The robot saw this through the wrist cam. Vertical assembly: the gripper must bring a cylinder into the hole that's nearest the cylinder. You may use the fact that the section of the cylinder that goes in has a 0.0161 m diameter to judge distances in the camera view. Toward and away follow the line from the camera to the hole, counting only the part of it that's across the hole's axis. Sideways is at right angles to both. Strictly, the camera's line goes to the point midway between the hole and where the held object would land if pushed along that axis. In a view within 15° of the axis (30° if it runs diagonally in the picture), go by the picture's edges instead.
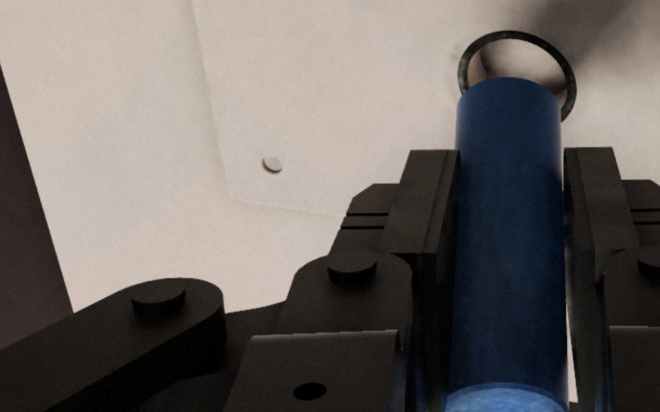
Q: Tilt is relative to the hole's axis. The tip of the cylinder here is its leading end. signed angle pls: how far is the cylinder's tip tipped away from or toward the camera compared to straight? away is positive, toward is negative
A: -11°
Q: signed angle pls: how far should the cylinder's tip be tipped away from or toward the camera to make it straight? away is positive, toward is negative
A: +11°
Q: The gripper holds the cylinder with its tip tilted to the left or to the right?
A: The tip is tilted to the left.
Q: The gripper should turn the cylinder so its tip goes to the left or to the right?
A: So the tip goes to the right.
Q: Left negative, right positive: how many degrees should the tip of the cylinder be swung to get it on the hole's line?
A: 17°
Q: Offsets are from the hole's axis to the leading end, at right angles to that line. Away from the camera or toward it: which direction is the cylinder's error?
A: Toward the camera.
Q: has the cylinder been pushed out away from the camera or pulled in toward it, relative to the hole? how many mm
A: pulled in toward the camera, 2 mm
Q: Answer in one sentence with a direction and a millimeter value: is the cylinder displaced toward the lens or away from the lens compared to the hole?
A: It is displaced 2 mm toward the lens.
